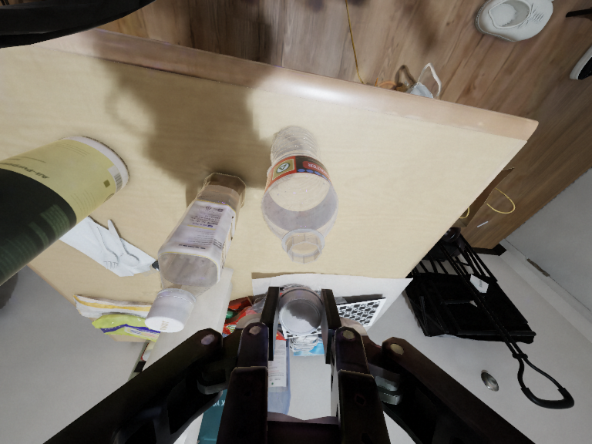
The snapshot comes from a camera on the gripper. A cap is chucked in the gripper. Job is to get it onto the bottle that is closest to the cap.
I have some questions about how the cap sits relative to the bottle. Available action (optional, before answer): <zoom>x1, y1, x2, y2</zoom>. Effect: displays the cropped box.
<zoom>220, 220, 360, 360</zoom>
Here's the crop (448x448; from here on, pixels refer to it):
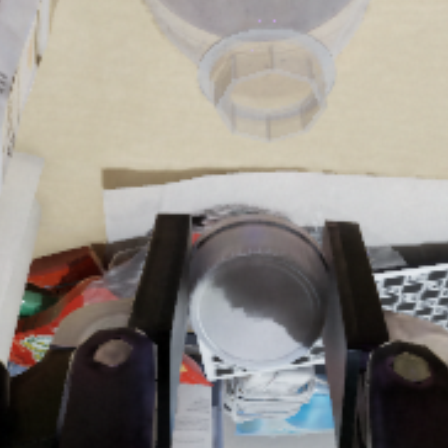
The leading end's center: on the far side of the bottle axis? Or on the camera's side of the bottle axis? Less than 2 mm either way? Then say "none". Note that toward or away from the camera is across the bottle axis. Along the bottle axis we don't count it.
Far side
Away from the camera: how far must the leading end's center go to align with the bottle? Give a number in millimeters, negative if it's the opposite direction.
-19.4
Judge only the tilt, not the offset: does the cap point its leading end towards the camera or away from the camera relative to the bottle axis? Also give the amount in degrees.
Away, 32°
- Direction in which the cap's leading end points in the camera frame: [0.02, -0.15, 0.99]
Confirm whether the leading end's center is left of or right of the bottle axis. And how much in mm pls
Left, 5.5 mm
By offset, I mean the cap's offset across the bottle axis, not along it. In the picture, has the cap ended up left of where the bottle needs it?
Yes
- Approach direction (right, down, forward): [-0.03, -0.65, 0.76]
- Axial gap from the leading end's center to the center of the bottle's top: 27.0 mm
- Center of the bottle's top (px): (271, 108)
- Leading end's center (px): (255, 276)
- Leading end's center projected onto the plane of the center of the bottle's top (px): (250, 164)
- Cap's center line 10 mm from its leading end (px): (255, 308)
